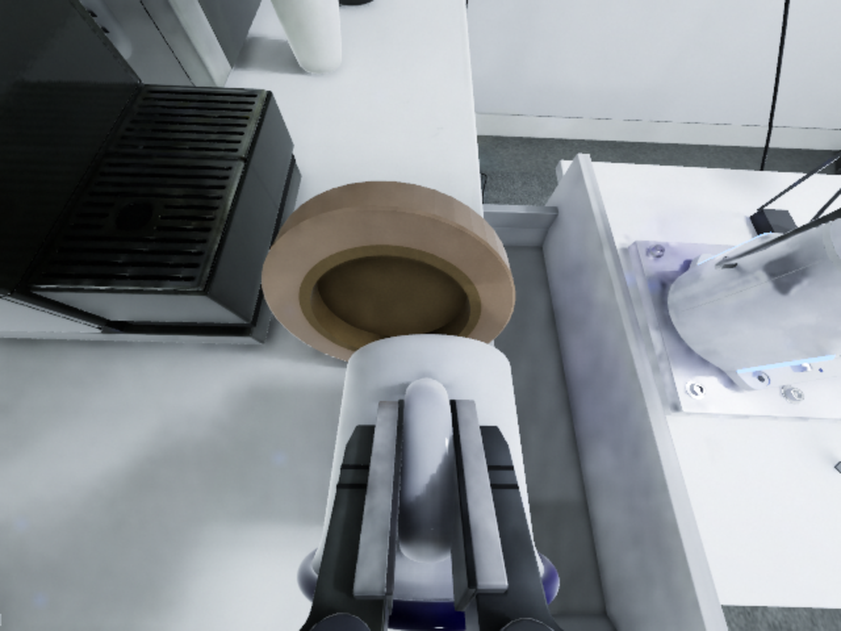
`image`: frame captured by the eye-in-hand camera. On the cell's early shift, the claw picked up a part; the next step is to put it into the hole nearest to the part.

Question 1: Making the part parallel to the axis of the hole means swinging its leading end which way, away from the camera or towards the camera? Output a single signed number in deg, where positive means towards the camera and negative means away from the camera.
-9.3
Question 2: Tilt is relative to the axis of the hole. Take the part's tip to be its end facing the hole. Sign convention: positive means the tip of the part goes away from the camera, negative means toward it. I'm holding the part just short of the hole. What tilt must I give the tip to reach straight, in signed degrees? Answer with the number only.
9.3
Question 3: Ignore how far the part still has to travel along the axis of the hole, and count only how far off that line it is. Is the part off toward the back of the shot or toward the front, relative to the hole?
Toward the back
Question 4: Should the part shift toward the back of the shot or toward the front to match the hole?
Toward the front
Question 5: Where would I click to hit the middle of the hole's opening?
(391, 315)
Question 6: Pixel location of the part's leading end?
(428, 362)
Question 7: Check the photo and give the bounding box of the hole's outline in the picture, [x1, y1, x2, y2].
[310, 255, 470, 354]
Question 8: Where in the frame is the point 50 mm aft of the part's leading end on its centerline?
(427, 472)
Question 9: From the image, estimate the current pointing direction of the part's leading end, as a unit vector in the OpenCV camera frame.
[0.02, -0.88, 0.47]
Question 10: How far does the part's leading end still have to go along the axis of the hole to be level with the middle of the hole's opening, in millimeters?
21.0 mm
